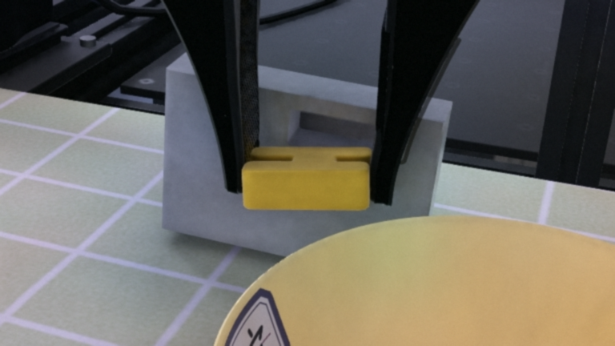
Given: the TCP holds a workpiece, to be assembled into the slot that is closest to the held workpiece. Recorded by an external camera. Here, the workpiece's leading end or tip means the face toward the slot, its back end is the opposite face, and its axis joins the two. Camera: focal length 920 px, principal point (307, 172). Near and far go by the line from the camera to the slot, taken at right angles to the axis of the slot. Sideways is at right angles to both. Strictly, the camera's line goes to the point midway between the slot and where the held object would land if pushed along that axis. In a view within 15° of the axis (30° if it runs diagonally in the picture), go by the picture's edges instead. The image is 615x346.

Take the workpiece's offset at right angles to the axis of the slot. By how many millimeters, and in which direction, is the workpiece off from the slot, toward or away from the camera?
4.5 mm away from the camera

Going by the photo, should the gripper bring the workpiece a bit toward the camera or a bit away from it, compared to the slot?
A bit toward the camera, 4.5 mm.

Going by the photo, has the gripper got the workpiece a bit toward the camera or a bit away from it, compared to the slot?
A bit away from the camera, 4.5 mm.

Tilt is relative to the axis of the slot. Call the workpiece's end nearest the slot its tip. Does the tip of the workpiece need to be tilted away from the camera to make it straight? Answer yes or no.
no

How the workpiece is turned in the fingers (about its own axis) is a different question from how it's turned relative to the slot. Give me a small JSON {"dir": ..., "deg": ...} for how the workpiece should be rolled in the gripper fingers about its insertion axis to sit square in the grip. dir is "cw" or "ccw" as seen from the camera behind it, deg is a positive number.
{"dir": "cw", "deg": 4}

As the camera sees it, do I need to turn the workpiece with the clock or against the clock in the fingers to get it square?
with

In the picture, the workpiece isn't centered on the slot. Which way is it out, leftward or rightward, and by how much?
Leftward, 3.9 mm

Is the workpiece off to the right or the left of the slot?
It's off to the left.

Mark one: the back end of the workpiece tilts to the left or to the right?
right

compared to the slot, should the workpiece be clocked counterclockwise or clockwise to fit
clockwise
